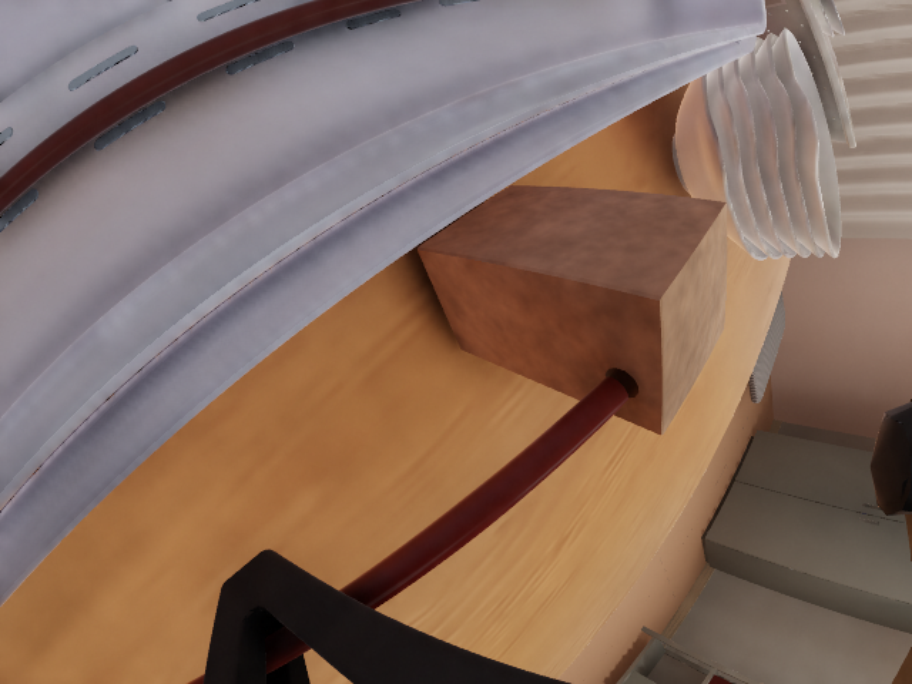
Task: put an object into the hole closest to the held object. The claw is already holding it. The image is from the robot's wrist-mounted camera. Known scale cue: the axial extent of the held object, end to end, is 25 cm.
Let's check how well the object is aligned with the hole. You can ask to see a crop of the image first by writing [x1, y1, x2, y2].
[520, 330, 680, 490]
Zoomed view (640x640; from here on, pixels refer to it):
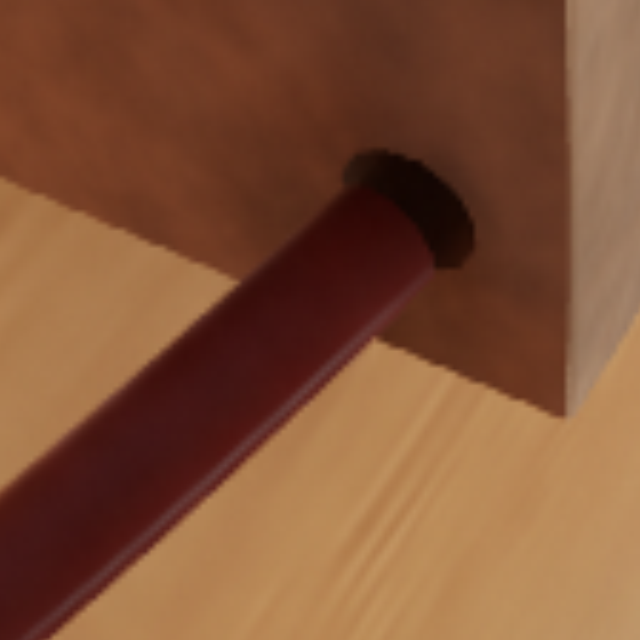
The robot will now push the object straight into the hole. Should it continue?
No. Tilt the object's back end 7.7 degrees right and 4.9 degrees closer to the camera, pivoting on its leading end. Then push it straight in.
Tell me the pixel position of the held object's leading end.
(384, 237)
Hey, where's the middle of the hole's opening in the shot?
(407, 211)
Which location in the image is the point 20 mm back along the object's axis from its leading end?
(91, 507)
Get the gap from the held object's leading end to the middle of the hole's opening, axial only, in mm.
2.4 mm
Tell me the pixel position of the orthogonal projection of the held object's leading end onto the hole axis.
(383, 243)
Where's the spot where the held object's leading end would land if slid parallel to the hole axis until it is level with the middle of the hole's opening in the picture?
(408, 205)
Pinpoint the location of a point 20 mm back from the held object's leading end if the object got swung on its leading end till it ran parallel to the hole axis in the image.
(141, 538)
